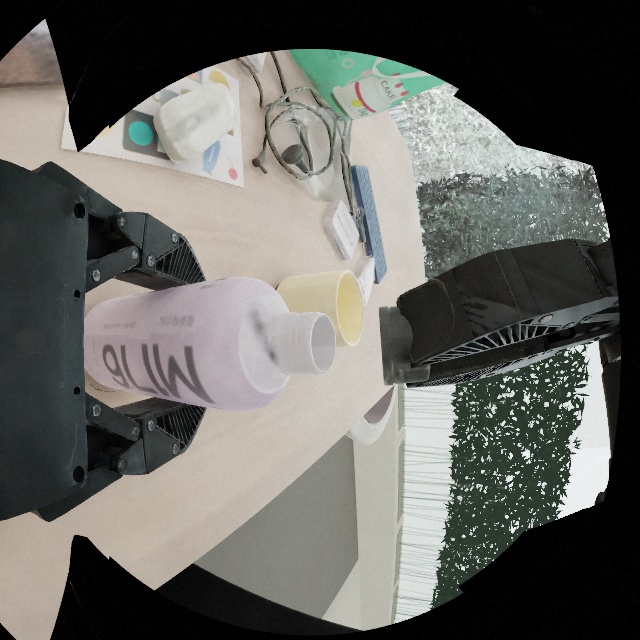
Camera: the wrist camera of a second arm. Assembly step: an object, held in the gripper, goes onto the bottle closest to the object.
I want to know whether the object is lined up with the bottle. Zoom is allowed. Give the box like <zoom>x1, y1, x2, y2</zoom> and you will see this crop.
<zoom>240, 240, 410, 410</zoom>
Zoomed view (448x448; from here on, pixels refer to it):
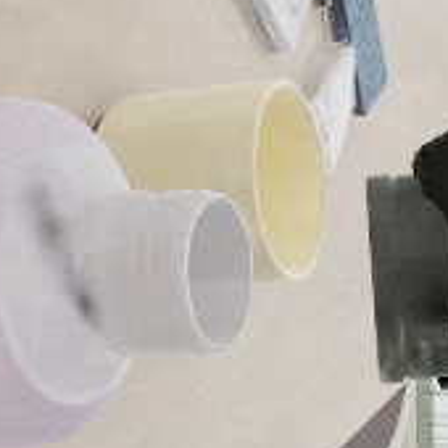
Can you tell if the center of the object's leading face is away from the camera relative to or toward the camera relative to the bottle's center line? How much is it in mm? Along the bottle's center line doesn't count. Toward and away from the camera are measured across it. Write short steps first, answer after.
Leading end at [373, 280], bottle at [221, 272]
Gap along the axis ≈ 22.1 mm
Pushed straight on, it lands at [237, 281]
Its miss has a component of 15.6 px away from the camera
Scale that way ≈ 2.79 px/mm
Offset = 15.6 / 2.79 = 5.6 mm
Answer: 5.6 mm away
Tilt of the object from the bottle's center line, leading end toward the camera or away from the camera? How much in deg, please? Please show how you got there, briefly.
If it were straight, the object would be seen about 74° from end-on
It's seen about 89° from end-on
Its tail end leans 89 - 74 = 15° away from the camera, so its leading end points toward the camera
Answer: 15° toward
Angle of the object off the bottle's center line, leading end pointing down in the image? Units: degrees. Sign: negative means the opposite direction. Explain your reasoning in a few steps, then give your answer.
Leading end at [373, 280]
10 mm back along its center line: [440, 275]
If it were straight, that would be at [439, 279]
The difference has a component of 4.0 px up in the image
At about 6.89 px/mm, that's 4.0 / 6.89 = 0.6 mm
Its tail end leans asin(0.6 / 10) = 3° that way, so its leading end points down in the image
Answer: +3
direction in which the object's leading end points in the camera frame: [-0.98, 0.08, 0.19]
